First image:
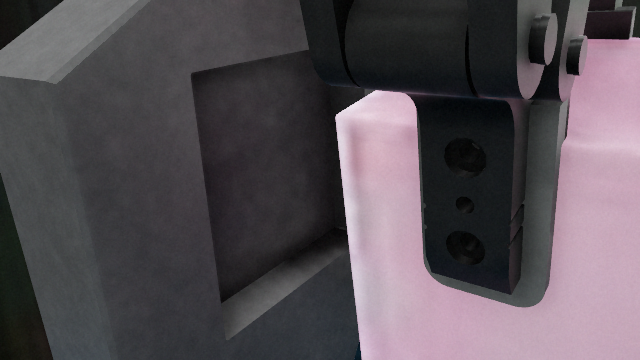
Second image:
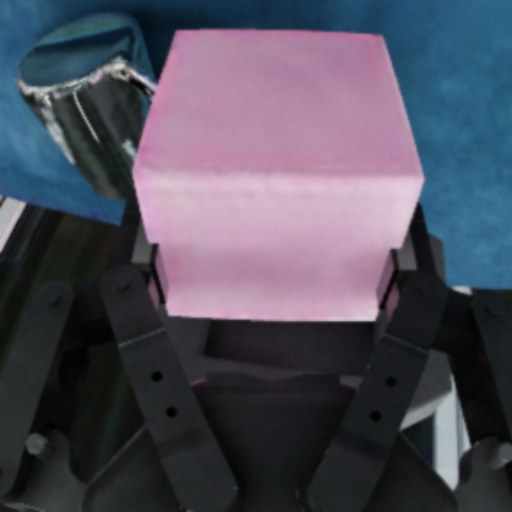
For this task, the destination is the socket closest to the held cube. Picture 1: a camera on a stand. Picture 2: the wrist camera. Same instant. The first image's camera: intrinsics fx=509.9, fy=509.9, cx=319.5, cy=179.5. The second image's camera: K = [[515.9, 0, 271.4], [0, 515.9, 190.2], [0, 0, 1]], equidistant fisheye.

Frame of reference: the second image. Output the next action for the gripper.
Twist the held cube 7 degrees clockwise, as seen from its back end. Move the held cube 11.3 mm to the right and 3.2 mm toward the viewer. Then guide it straight in.
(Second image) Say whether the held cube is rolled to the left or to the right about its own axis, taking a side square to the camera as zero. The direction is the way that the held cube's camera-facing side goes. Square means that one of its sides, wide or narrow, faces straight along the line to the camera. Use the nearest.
right
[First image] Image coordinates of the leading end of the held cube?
(417, 190)
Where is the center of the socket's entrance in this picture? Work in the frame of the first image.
(301, 175)
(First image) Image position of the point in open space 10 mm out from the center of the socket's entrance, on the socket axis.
(330, 181)
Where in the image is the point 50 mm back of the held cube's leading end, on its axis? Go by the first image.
(627, 233)
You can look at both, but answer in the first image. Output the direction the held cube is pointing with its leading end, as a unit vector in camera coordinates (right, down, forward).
[-0.81, -0.18, 0.56]
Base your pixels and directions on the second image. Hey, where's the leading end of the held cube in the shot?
(273, 240)
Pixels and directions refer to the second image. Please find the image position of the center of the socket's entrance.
(297, 293)
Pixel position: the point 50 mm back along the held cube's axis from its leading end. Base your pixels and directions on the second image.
(277, 138)
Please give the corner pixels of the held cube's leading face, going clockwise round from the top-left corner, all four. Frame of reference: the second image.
(190, 173), (356, 177), (375, 321), (168, 317)
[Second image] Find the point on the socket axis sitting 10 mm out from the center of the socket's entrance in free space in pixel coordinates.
(299, 280)
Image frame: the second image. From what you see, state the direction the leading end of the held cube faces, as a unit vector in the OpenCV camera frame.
[-0.03, 0.68, 0.73]
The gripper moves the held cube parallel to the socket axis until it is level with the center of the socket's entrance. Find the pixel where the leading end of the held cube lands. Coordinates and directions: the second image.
(270, 284)
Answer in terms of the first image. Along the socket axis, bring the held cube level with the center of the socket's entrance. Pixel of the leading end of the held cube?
(325, 172)
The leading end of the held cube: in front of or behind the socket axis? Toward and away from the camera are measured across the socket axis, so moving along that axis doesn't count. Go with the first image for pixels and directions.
behind
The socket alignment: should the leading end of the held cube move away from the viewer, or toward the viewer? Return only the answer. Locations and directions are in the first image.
toward
